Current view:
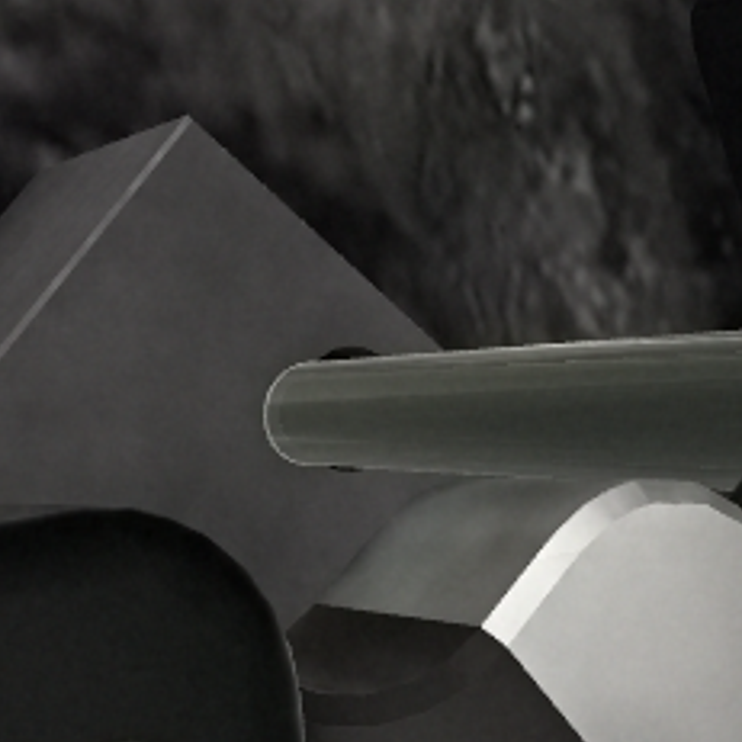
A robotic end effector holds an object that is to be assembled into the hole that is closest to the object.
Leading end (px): [309, 412]
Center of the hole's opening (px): [351, 408]
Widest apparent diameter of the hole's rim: 125 px
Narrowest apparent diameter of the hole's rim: 106 px
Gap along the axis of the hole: 2.2 mm
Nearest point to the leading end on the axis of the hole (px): [360, 408]
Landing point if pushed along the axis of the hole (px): [301, 412]

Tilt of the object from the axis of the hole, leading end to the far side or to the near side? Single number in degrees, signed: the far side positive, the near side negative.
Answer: 4

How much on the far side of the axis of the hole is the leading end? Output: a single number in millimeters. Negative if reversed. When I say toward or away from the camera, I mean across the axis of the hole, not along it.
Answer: -5.6

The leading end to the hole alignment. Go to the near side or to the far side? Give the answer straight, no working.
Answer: Far side

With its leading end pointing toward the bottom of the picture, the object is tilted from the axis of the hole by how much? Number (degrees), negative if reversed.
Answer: 0
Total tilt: 4°
